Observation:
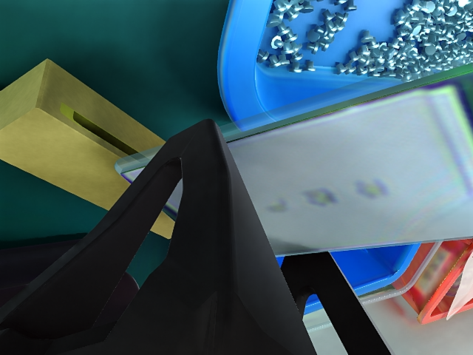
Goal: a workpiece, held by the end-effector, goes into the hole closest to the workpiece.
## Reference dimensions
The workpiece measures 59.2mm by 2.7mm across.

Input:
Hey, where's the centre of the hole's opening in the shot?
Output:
x=143, y=159
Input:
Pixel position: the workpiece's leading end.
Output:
x=172, y=217
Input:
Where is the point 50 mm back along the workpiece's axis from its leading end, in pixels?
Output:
x=301, y=194
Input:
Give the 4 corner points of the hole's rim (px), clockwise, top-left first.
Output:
x=74, y=110, x=196, y=189, x=196, y=197, x=72, y=120
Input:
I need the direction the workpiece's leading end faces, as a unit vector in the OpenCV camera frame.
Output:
[-0.80, 0.18, 0.58]
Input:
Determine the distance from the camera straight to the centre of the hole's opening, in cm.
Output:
15.9 cm
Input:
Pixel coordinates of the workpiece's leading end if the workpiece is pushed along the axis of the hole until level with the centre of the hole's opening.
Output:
x=164, y=220
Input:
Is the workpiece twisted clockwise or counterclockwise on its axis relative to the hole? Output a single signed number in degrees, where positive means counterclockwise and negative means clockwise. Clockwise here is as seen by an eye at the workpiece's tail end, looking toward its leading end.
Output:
-13.6
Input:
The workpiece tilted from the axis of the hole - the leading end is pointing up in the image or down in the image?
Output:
up
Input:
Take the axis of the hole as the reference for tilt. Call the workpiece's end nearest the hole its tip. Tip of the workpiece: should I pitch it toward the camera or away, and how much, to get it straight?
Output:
Toward, 9.2°
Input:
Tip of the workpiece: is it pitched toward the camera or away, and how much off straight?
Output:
Away, 9.2°
